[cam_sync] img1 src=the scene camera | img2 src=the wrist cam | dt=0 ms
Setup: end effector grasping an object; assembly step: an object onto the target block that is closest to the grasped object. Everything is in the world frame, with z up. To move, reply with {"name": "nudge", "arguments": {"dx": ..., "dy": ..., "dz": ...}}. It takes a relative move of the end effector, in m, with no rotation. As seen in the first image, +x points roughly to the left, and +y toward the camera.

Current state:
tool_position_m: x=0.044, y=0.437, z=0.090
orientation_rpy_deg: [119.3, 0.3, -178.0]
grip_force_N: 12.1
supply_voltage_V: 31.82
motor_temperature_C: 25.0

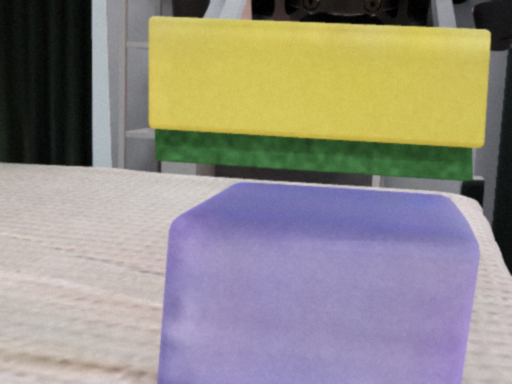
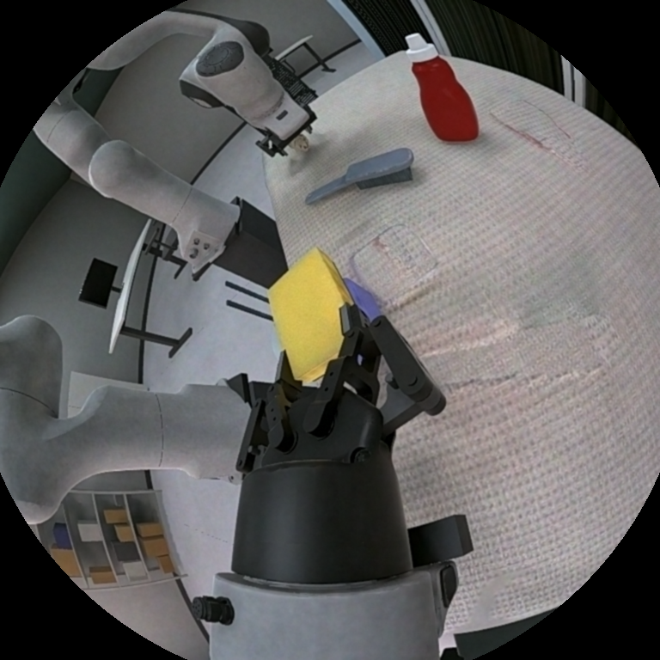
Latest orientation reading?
[119.3, 0.3, -178.0]
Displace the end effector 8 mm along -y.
{"name": "nudge", "arguments": {"dx": 0.000, "dy": -0.008, "dz": 0.000}}
